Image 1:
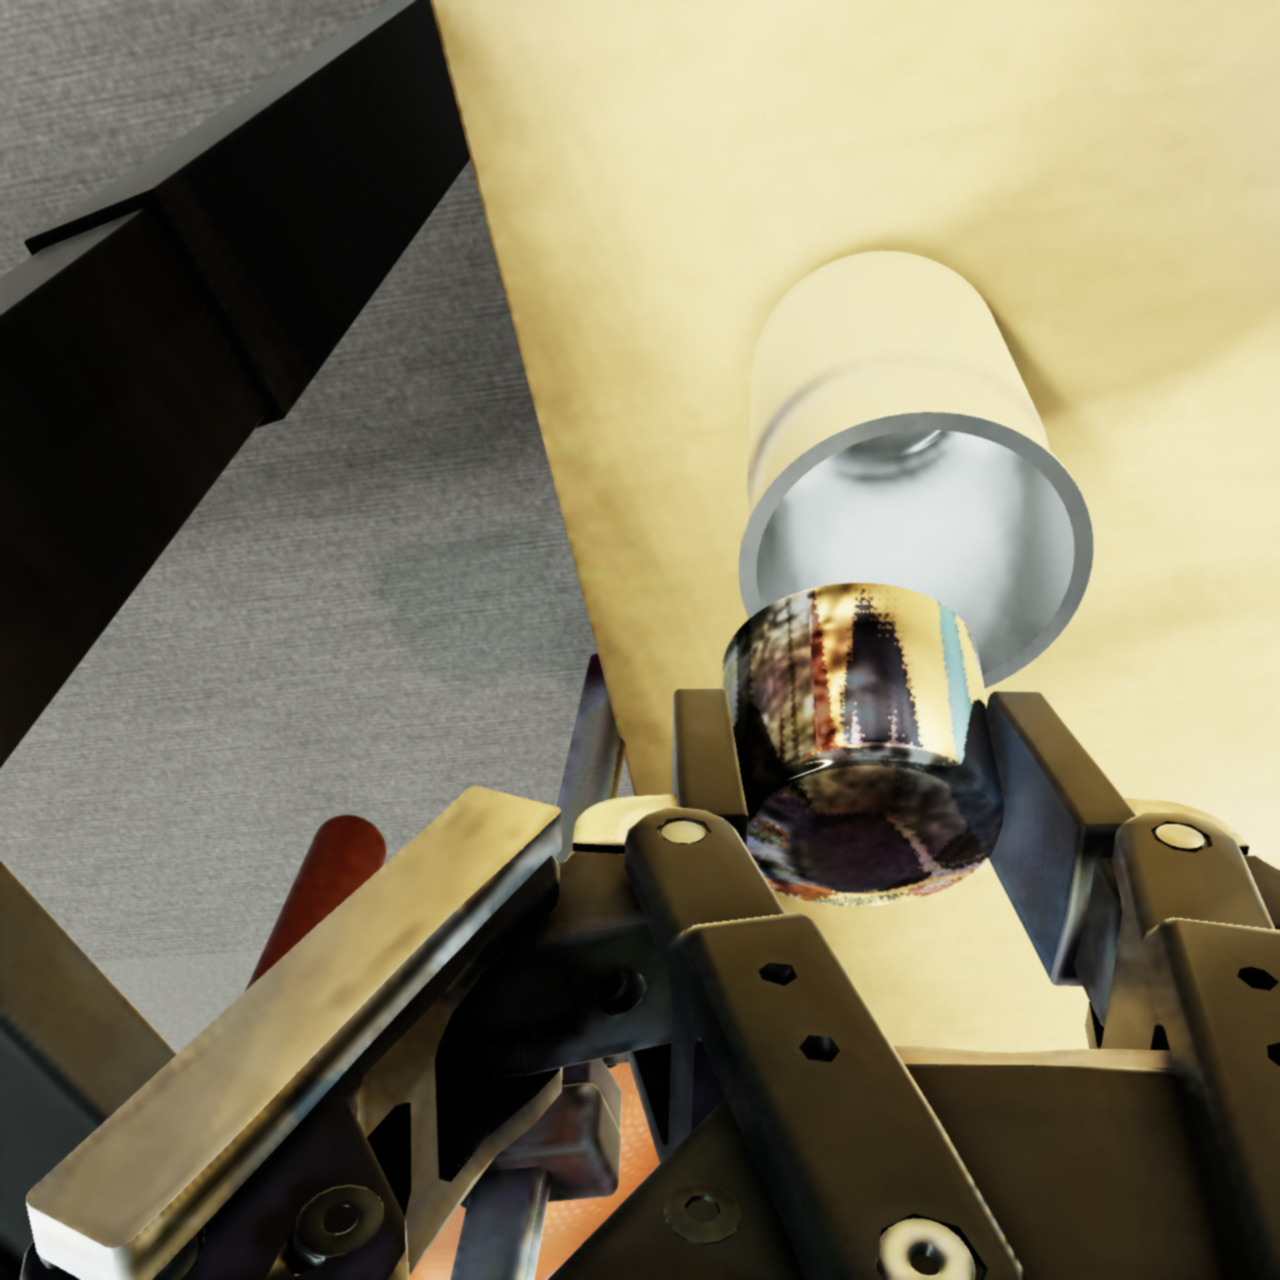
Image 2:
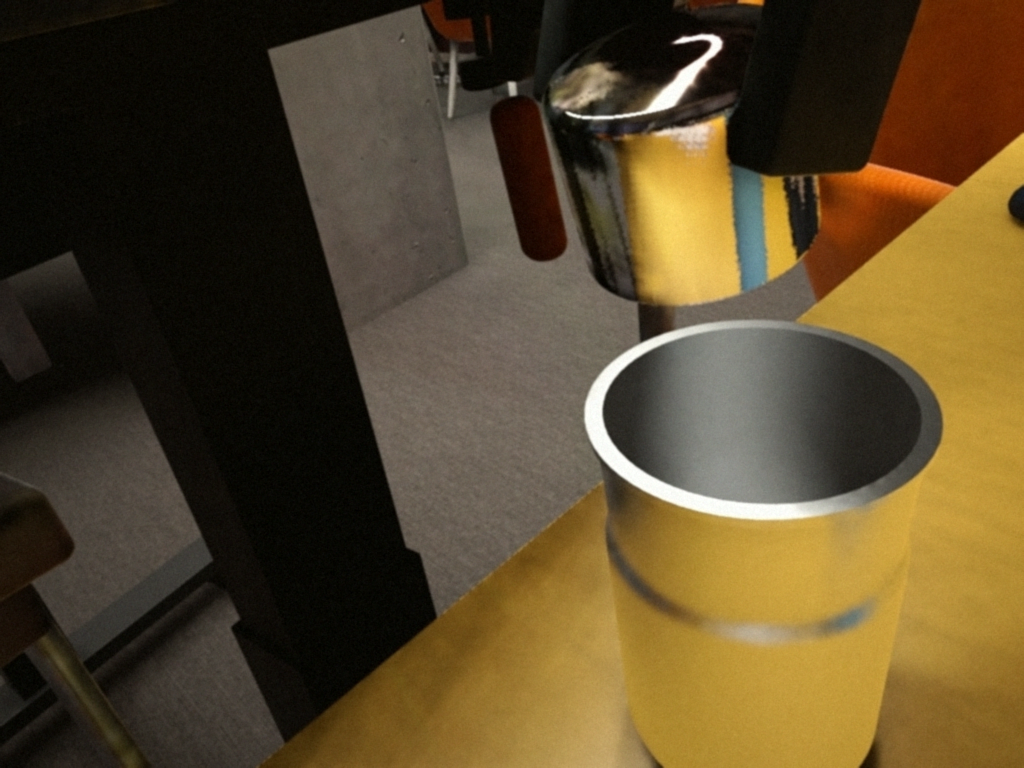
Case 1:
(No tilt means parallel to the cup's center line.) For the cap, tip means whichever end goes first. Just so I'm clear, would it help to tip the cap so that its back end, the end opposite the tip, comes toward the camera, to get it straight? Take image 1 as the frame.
Yes
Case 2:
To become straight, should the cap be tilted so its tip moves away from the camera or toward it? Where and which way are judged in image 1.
It should be tilted so its tip moves away from the camera.
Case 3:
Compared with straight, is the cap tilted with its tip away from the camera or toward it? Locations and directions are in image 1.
It's tilted with its tip toward the camera.
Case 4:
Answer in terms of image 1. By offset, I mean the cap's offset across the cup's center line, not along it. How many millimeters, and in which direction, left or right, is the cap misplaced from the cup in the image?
12 mm, left
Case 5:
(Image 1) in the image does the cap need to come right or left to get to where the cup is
right
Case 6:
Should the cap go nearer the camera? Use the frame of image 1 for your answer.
No
